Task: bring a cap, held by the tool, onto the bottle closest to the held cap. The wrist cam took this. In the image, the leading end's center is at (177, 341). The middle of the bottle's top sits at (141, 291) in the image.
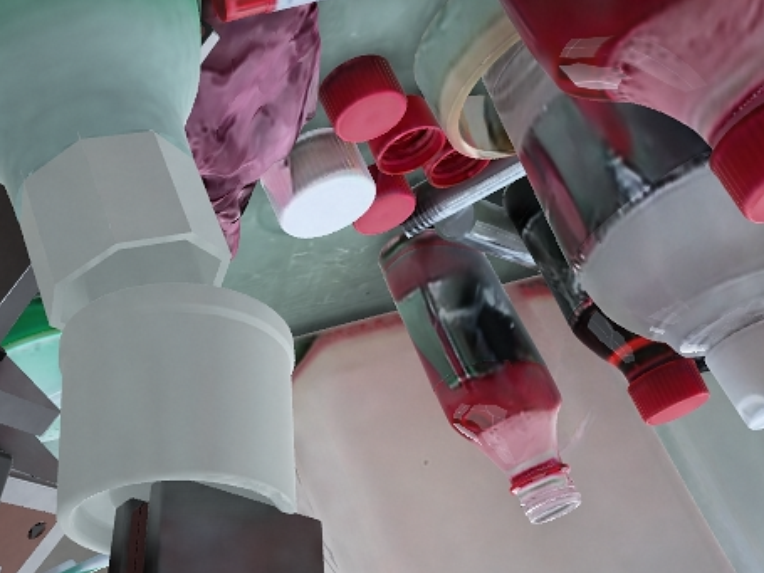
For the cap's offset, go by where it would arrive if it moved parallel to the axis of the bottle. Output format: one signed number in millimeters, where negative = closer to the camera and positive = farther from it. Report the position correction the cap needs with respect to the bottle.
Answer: -4.3
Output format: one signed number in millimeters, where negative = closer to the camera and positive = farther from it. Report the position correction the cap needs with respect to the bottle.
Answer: -4.3
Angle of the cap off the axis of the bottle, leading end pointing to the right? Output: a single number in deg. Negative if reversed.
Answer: +17
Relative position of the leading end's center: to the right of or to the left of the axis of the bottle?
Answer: right
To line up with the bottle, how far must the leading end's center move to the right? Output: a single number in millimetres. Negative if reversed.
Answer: -2.3
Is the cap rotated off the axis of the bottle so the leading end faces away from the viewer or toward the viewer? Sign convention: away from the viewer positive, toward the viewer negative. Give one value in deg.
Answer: +6
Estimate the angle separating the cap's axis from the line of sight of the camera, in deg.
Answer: 59°
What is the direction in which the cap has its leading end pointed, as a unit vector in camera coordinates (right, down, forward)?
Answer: [-0.04, -0.85, 0.52]
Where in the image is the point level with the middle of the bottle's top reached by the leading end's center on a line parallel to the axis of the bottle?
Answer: (162, 300)
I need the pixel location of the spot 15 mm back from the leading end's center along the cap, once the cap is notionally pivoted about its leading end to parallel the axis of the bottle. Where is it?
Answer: (212, 439)
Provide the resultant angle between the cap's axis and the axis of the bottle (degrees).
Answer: 18°
